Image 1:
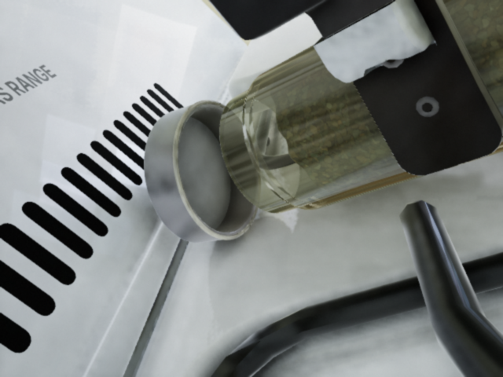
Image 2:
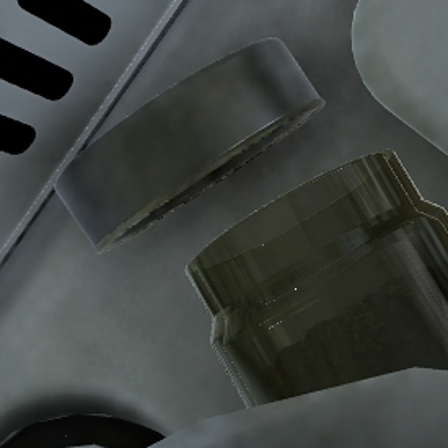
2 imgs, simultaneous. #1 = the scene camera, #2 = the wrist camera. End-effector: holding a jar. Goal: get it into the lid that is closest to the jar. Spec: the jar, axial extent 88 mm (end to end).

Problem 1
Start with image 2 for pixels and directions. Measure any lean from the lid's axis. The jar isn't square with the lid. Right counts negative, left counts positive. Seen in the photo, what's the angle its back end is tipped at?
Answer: 4°
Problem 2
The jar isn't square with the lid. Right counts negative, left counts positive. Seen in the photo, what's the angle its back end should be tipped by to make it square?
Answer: -4°
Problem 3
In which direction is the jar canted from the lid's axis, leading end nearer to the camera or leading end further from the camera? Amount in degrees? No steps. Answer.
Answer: further, 9°
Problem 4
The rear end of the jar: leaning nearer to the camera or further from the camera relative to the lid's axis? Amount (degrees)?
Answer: nearer, 9°
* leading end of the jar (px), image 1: [263, 153]
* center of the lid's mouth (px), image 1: [222, 169]
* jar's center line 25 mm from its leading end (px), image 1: [327, 125]
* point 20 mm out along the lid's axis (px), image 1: [275, 157]
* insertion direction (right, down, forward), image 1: [-0.83, 0.16, 0.53]
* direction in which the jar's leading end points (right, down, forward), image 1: [-0.73, 0.28, 0.62]
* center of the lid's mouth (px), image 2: [211, 178]
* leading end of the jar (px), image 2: [289, 211]
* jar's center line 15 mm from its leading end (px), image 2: [334, 288]
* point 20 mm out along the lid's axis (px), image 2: [278, 277]
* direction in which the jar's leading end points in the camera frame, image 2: [-0.50, -0.86, 0.11]
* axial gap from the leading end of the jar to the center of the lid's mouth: 12 mm
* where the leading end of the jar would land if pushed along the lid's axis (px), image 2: [250, 152]
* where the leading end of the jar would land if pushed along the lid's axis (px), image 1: [233, 160]
